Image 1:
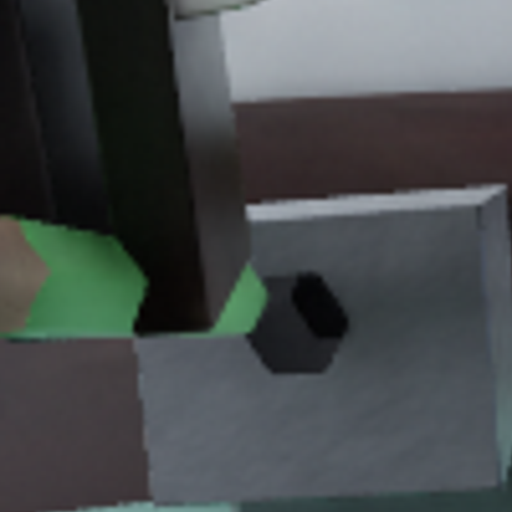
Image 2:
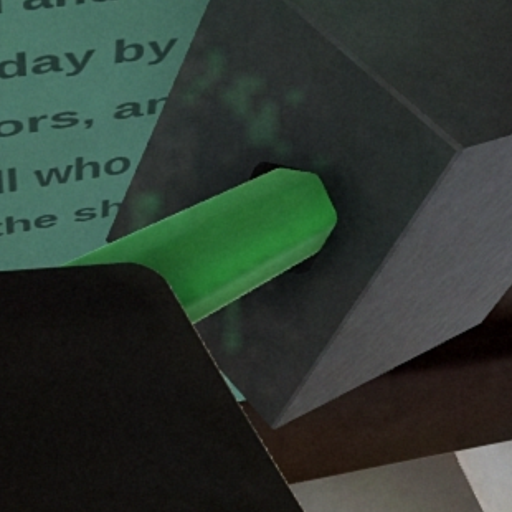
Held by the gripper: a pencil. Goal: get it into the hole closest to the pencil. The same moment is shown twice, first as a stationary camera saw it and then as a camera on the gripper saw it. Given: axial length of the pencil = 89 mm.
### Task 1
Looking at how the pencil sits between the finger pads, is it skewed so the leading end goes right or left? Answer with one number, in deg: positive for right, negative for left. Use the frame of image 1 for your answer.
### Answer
0.0

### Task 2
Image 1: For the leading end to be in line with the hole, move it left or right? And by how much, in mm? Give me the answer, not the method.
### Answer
6 mm right

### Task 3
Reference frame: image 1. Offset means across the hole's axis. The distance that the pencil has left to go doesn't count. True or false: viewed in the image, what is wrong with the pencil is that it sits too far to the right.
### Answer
False

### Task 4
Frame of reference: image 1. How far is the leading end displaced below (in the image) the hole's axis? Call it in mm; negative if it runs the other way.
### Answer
-3

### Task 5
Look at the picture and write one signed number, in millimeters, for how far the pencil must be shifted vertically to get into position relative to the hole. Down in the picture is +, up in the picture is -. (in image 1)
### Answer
+3 mm

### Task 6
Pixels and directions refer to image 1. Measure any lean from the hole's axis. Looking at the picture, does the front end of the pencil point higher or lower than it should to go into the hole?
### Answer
lower

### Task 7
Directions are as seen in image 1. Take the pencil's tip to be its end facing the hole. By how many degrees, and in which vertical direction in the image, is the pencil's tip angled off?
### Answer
7.4° down
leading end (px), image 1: (229, 299)
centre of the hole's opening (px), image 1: (294, 324)
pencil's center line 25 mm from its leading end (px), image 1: (173, 293)
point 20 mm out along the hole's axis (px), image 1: (260, 348)
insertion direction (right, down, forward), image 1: [0.16, -0.23, 0.96]
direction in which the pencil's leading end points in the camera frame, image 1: [0.16, -0.11, 0.98]
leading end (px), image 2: (298, 209)
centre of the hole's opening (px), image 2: (281, 218)
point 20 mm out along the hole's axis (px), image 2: (142, 260)
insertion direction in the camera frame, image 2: [0.71, -0.23, 0.67]
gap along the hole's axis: 6 mm
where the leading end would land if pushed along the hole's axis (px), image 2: (333, 199)
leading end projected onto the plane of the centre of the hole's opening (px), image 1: (239, 293)

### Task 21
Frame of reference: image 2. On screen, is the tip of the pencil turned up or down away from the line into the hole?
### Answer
up
